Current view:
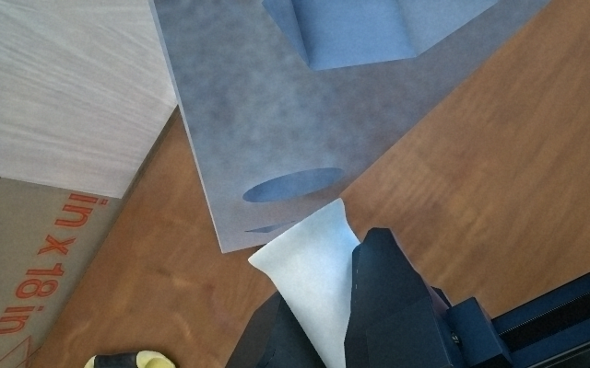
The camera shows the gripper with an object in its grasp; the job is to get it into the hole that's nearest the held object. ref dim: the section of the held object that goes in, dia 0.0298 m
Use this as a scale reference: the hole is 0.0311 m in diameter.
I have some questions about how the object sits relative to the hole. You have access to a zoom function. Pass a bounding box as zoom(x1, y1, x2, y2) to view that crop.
zoom(130, 88, 410, 368)
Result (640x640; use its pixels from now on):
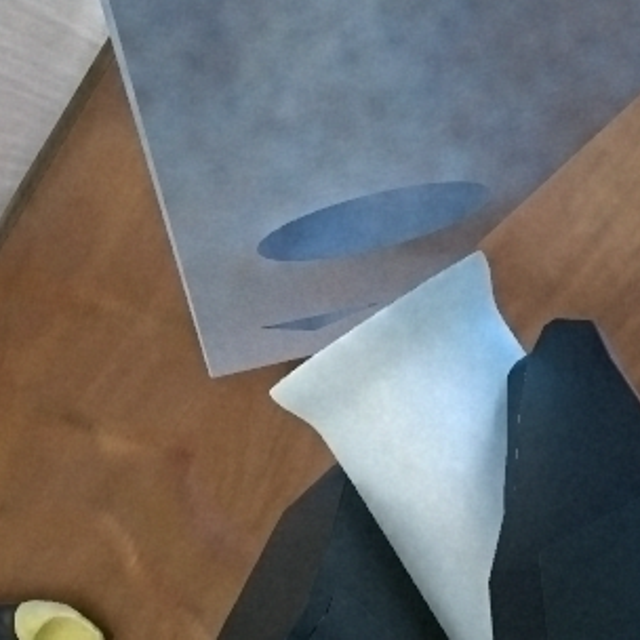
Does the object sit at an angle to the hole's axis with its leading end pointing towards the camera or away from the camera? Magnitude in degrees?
towards, 4 degrees
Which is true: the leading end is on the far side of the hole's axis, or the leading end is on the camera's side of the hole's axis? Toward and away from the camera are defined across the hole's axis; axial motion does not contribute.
camera's side
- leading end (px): (376, 321)
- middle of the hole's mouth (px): (375, 225)
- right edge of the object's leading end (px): (480, 251)
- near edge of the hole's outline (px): (369, 194)
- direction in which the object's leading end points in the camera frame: [-0.55, -0.82, 0.14]
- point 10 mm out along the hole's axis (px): (394, 299)
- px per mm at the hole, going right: 7.7
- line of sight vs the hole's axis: 77 degrees
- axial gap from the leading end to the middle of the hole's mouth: 13.0 mm
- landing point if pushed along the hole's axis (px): (350, 217)
